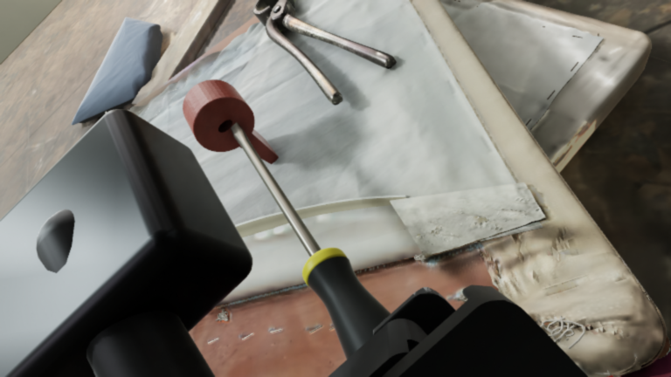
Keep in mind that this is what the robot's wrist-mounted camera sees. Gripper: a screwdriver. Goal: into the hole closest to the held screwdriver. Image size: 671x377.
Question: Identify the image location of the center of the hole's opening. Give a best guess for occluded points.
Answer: [225, 126]

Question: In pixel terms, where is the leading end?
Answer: [233, 125]

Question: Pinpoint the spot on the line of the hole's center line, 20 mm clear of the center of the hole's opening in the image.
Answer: [233, 138]

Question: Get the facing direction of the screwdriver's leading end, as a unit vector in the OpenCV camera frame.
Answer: [-0.49, -0.60, 0.64]

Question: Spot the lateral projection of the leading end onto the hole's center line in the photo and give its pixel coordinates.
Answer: [226, 127]

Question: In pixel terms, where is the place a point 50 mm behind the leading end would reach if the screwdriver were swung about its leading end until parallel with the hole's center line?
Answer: [256, 159]

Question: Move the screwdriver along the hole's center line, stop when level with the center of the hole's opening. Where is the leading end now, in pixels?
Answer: [232, 123]

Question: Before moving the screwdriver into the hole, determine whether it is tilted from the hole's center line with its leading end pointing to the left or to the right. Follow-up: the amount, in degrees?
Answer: right, 1 degree

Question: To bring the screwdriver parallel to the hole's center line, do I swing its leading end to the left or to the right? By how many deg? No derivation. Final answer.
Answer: left, 1 degree
